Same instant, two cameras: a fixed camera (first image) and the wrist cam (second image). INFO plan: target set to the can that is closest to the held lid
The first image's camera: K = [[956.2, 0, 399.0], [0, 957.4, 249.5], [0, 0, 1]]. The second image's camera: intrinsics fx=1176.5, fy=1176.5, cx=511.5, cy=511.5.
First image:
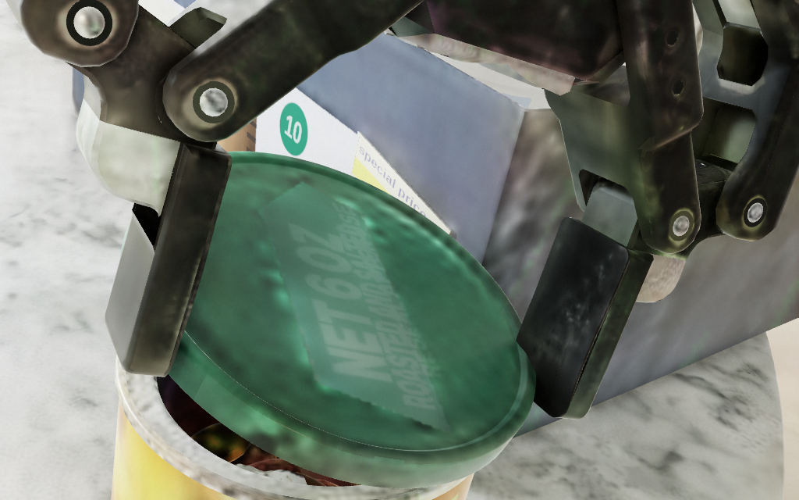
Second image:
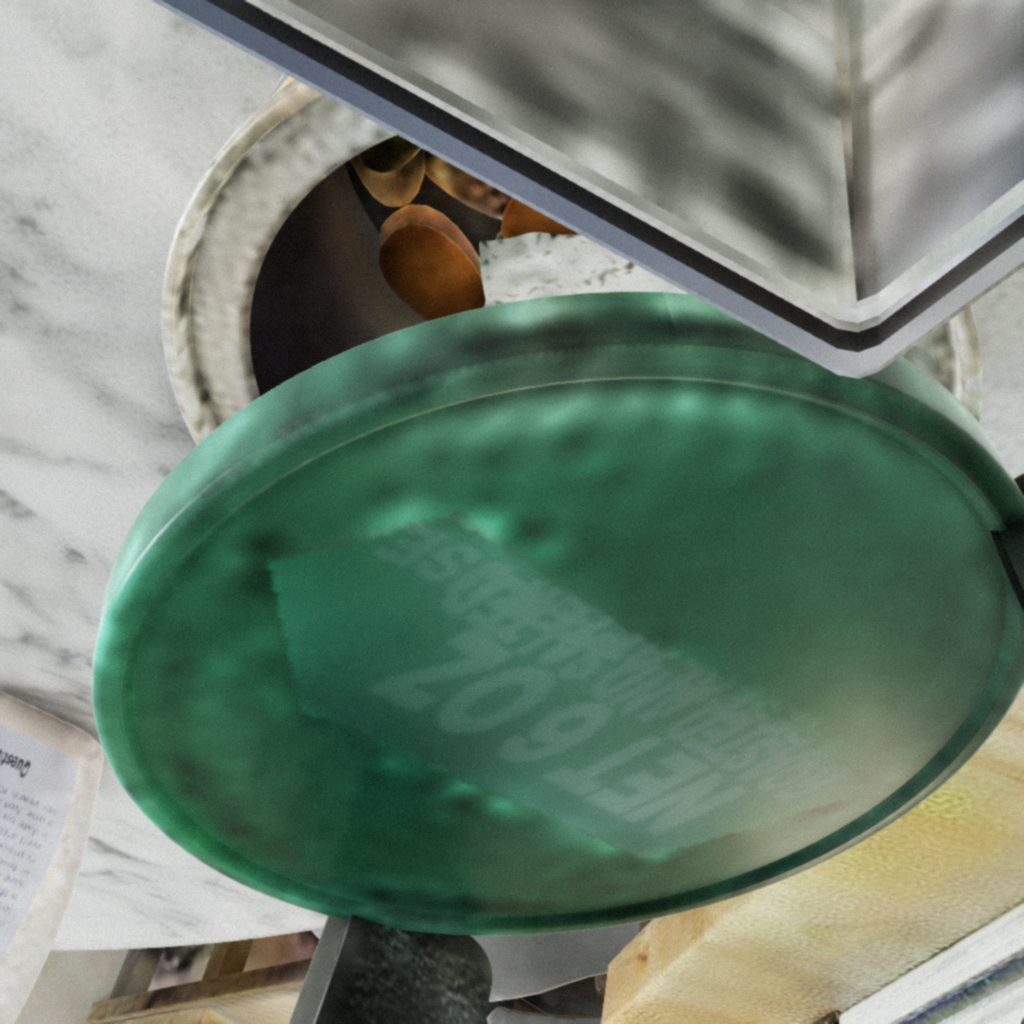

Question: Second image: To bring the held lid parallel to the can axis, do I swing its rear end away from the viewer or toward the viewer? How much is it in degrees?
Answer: Away, 3.4 degrees

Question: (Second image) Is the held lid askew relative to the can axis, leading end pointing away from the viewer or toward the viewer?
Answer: Away

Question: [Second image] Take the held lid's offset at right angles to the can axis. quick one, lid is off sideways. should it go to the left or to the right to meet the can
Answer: to the left

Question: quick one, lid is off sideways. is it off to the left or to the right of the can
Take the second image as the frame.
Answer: to the right

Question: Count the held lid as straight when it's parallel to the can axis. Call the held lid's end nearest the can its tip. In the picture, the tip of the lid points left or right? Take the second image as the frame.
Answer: left

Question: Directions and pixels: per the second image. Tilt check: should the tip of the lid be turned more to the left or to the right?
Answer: right

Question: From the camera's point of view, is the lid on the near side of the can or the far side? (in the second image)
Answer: The far side.
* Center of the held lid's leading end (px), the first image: [334, 311]
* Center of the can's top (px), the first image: [313, 366]
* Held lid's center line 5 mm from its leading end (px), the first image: [344, 293]
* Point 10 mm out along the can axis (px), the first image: [320, 330]
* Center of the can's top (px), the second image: [549, 427]
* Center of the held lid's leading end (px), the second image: [570, 665]
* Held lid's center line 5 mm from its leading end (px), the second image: [577, 707]
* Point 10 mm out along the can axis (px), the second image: [533, 494]
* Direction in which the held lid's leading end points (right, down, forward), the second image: [-0.10, -0.71, 0.70]
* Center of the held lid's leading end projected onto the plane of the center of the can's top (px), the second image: [599, 497]
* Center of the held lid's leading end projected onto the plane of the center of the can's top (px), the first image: [315, 399]

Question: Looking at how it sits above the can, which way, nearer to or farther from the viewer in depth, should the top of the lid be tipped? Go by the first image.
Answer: Away from the viewer

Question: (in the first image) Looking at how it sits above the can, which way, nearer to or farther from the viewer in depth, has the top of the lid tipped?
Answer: Toward the viewer
